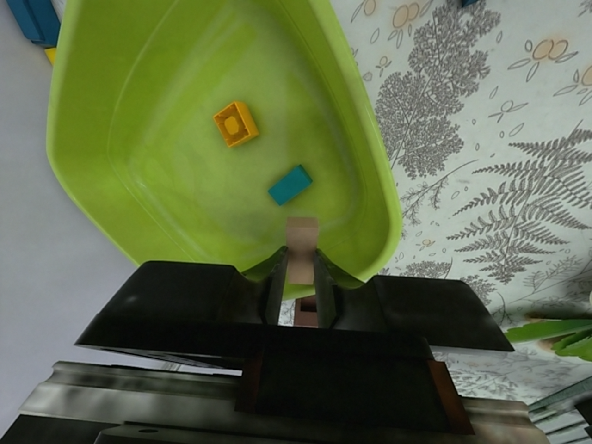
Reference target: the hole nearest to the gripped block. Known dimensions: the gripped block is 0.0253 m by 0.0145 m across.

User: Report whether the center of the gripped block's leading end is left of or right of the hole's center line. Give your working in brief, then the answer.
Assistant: Leading end at [300, 278], hole at [310, 305]
Gap along the axis ≈ 71.0 mm
Pushed straight in, it lands at [301, 303]
Its miss has a component of 8.5 px left
Scale that way ≈ 0.75 px/mm
Offset = 8.5 / 0.75 = 11.3 mm
Answer: left

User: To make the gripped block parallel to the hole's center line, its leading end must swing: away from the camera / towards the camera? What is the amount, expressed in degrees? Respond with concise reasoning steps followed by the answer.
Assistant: Leading end at [300, 278]
50 mm back along its center line: [301, 244]
If it were straight, that would be at [299, 249]
The difference has a component of 5.5 px away from the camera
At about 0.95 px/mm, that's 5.5 / 0.95 = 5.8 mm
Its tail end leans asin(5.8 / 50) = 7° that way, so its leading end points towards the camera
Answer: 7° away

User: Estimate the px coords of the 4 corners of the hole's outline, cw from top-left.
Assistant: [300, 298], [320, 299], [320, 312], [299, 311]

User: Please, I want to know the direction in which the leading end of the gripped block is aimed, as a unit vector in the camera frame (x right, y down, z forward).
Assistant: [0.00, 0.78, 0.62]
